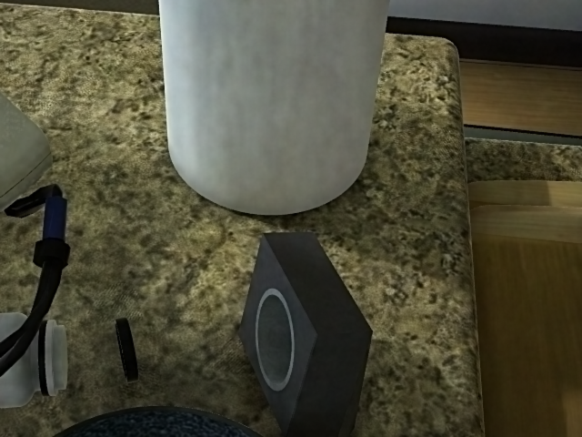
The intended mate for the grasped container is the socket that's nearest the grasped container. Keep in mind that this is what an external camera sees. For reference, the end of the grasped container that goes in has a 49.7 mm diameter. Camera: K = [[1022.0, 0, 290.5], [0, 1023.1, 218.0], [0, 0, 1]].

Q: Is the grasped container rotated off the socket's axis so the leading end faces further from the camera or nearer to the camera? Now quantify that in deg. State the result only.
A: nearer, 16°
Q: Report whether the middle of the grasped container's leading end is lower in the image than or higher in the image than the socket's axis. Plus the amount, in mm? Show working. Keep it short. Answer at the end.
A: Leading end at (64, 357), socket at (274, 339)
Gap along the axis ≈ 122.0 mm
Pushed straight in, it lands at (275, 343)
Its miss has a component of 4.1 px toward the bottom of the picture
Scale that way ≈ 1.73 px/mm
Offset = 4.1 / 1.73 = 2.4 mm
Final answer: lower, 2.4 mm
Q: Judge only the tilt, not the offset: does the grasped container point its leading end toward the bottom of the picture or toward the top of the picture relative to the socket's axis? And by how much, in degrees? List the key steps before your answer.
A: Leading end at (64, 357)
20 mm back along its center line: (26, 359)
If it were straight, that would be at (26, 359)
The difference has a component of 0.5 px toward the top of the picture
At about 1.9 px/mm, that's 0.5 / 1.9 = 0.3 mm
Its back end leans asin(0.3 / 20) = 1° that way, so its leading end points toward the bottom of the picture
Final answer: down, 1°
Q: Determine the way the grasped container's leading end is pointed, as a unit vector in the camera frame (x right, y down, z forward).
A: [0.99, -0.04, 0.12]
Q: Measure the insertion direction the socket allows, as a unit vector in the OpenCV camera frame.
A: [0.92, -0.01, 0.39]
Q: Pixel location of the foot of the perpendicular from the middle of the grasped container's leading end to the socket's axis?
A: (63, 352)
